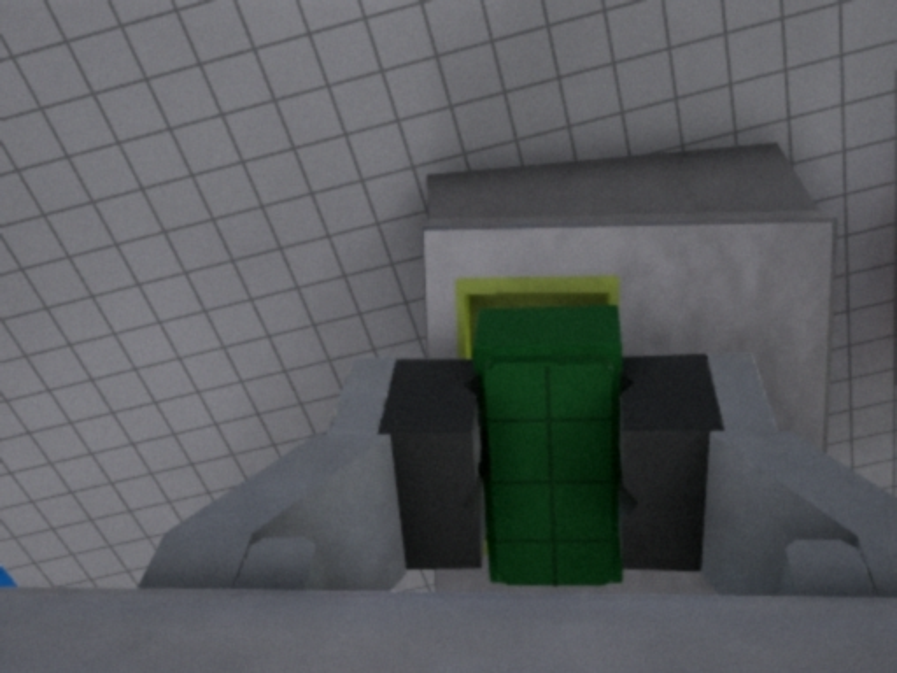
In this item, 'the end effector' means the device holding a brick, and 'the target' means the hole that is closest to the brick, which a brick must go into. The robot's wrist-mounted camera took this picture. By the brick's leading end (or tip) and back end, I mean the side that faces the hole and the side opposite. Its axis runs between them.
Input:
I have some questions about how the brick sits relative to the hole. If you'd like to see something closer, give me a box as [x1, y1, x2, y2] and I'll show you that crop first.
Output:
[260, 133, 800, 673]
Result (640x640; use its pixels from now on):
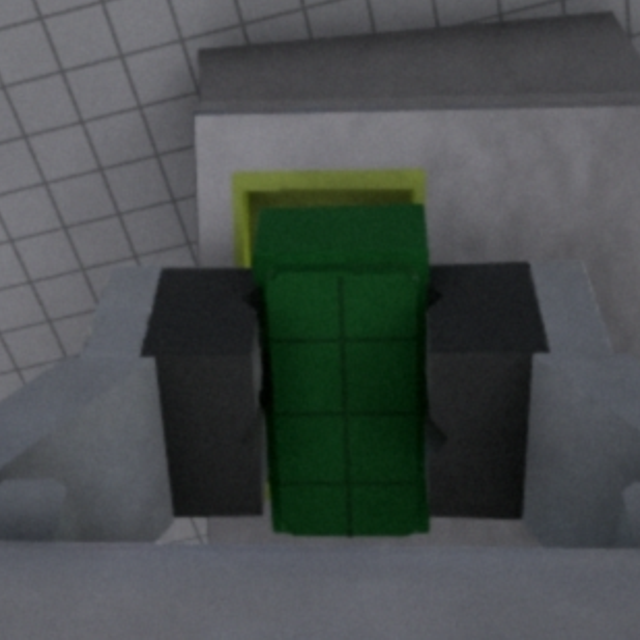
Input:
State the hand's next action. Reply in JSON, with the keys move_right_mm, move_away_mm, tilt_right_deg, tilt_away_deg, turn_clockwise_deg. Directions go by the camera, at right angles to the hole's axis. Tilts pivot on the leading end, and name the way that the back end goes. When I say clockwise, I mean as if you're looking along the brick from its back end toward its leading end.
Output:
{"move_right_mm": -1.8, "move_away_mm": 4.6, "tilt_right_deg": 0, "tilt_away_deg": -15, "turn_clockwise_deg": 1}
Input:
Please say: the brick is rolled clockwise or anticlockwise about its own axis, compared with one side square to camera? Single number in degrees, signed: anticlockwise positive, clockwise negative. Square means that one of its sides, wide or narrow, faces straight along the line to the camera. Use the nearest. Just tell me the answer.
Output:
3
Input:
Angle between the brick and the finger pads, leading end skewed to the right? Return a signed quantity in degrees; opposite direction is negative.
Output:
0
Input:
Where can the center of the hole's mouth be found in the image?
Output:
(330, 340)
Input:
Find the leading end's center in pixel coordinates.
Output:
(346, 347)
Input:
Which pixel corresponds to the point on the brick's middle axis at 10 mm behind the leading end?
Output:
(345, 404)
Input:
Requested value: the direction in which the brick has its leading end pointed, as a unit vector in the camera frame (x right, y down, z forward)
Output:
[0.10, -0.45, 0.89]
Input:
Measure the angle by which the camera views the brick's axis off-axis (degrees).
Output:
32°
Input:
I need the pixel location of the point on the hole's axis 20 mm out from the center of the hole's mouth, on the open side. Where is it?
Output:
(327, 398)
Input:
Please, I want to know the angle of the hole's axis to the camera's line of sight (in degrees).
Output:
17°
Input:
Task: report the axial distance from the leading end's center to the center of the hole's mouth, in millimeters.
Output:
17 mm
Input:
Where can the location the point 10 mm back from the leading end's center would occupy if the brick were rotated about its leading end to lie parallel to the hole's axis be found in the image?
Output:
(346, 379)
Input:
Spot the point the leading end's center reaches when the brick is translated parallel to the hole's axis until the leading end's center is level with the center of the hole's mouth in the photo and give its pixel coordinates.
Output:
(346, 302)
